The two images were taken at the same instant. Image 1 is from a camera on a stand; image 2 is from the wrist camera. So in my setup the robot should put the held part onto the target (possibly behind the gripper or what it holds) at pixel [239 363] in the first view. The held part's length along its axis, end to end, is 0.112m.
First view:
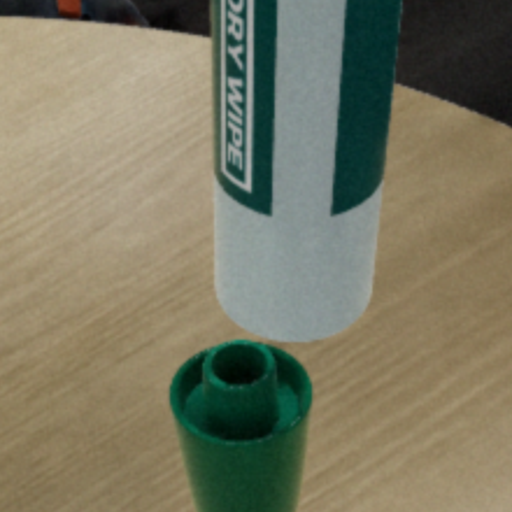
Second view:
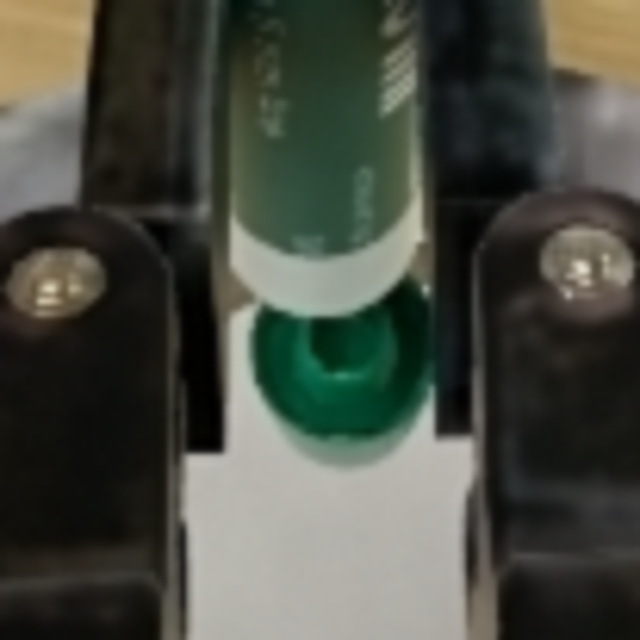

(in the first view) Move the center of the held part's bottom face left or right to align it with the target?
left

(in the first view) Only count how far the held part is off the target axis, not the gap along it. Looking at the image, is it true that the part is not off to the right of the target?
No

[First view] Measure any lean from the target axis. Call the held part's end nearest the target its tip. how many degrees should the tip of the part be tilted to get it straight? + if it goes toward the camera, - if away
+2°

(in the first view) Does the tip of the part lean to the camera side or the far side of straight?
It leans to the far side, by 2°.

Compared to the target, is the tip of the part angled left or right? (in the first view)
Left.

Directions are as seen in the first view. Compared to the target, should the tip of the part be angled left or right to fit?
Right.

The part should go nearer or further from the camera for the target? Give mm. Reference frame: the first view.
Further, 2.2 mm.

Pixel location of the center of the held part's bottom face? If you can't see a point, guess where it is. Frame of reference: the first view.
[293, 287]

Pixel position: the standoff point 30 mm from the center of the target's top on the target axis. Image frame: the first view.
[227, 166]

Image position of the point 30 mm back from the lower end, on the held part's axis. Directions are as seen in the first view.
[303, 57]

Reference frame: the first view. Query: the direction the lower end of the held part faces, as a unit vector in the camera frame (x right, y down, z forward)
[0.00, 0.56, 0.83]

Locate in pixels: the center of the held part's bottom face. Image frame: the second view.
[321, 222]

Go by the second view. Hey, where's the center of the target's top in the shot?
[345, 332]

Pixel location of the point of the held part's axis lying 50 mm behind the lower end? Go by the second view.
[316, 13]

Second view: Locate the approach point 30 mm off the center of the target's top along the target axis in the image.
[344, 251]

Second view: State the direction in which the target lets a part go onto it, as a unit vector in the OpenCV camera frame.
[-0.06, 0.45, 0.89]

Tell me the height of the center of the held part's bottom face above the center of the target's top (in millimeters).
14.4 mm

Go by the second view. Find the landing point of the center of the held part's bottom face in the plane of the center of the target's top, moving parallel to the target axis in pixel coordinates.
[322, 262]

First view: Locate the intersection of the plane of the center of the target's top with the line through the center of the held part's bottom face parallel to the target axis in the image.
[293, 374]

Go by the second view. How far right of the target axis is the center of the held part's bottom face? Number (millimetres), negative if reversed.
-2.4

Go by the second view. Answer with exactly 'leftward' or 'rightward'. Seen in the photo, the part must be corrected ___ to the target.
rightward
